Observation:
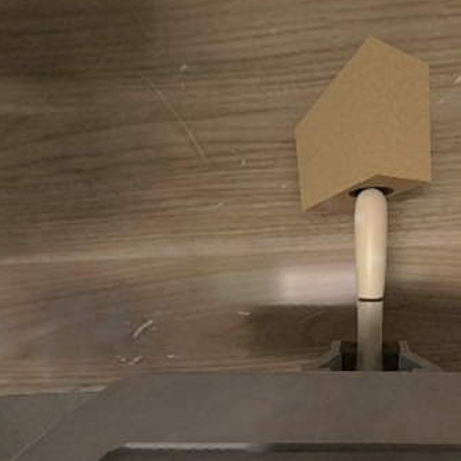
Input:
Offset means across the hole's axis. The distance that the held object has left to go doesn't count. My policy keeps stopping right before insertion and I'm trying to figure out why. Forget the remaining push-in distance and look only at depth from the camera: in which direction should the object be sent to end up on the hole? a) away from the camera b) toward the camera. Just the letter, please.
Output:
a
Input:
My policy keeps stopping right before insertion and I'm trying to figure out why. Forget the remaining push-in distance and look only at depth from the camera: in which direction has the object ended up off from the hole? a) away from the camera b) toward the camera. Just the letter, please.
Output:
b
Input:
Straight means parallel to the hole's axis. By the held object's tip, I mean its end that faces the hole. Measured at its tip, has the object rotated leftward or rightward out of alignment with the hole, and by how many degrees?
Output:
Rightward, 4°
